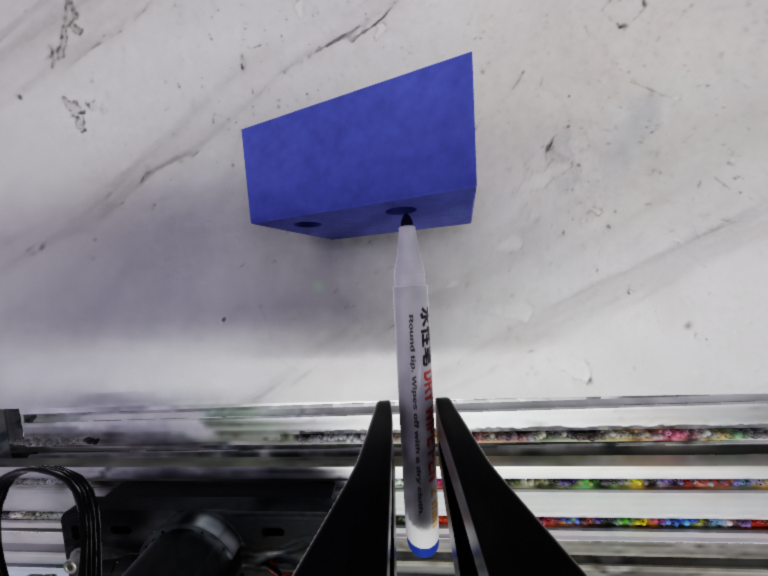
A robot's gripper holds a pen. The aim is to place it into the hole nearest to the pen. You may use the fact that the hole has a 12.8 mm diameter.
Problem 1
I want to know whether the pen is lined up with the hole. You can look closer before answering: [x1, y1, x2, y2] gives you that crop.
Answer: [350, 190, 500, 340]
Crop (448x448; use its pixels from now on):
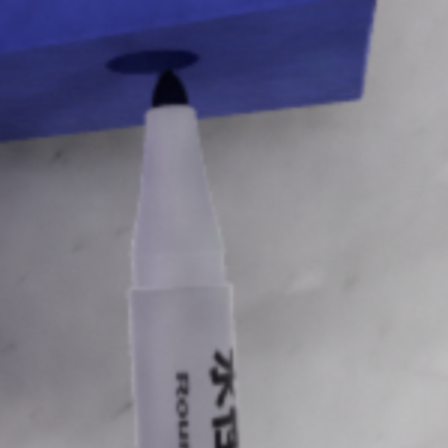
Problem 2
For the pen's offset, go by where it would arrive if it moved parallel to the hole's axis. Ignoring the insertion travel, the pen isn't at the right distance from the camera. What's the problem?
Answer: It's too close to the camera.
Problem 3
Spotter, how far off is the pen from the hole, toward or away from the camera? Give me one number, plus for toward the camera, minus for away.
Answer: +9.0 mm
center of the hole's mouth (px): (152, 62)
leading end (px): (168, 69)
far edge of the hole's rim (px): (153, 73)
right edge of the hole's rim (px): (199, 58)
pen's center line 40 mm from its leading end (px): (184, 388)
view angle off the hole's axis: 76 degrees
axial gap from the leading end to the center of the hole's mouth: 0.0032 m
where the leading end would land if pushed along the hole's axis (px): (166, 43)
